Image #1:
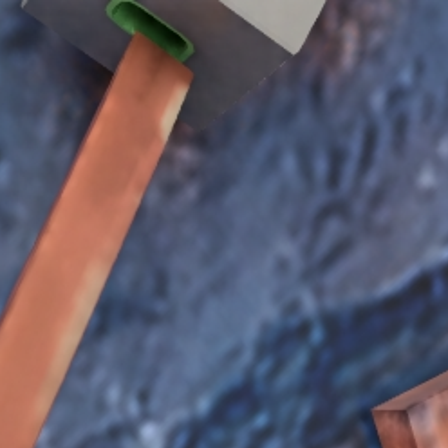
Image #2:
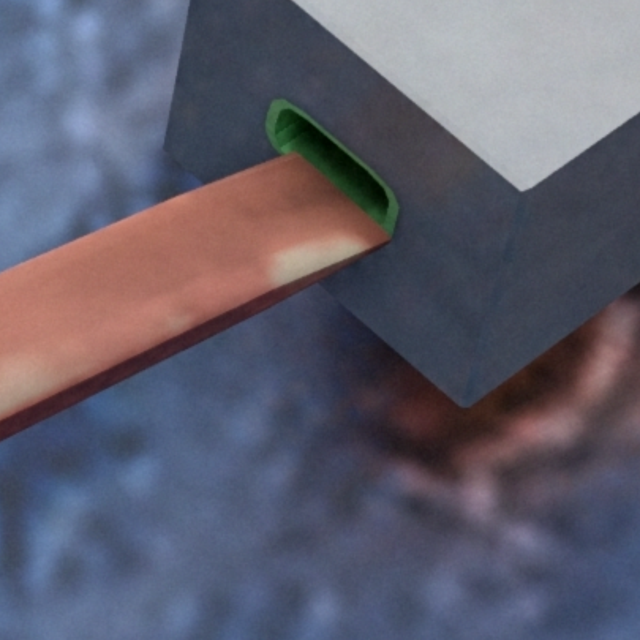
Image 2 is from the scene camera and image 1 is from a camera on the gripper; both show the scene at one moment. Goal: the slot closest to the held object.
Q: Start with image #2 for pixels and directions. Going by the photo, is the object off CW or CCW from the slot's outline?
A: It's off 2° CW.
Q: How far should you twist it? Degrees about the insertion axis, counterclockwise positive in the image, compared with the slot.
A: +2
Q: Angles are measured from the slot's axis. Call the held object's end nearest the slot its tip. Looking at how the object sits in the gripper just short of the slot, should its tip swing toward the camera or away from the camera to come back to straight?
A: Its tip should swing 13° toward the camera.
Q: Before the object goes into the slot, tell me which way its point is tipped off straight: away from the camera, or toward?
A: Away
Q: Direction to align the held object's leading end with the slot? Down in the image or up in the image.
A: up
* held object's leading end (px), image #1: [164, 53]
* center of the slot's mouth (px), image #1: [149, 29]
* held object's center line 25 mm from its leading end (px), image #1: [100, 191]
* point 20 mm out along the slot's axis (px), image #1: [81, 157]
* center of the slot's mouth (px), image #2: [330, 167]
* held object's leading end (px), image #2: [342, 196]
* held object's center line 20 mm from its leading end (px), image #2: [160, 279]
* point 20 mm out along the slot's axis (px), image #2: [138, 297]
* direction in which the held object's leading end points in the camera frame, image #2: [0.63, -0.31, 0.71]
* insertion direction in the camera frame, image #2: [0.69, -0.48, 0.54]
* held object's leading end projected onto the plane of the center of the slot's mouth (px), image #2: [364, 181]
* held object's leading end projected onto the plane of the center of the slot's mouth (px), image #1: [172, 38]
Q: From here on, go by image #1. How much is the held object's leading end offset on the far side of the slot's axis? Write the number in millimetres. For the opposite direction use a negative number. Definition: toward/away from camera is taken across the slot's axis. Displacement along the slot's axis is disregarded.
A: -0.7
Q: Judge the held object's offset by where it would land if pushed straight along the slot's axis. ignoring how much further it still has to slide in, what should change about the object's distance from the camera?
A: make it farther
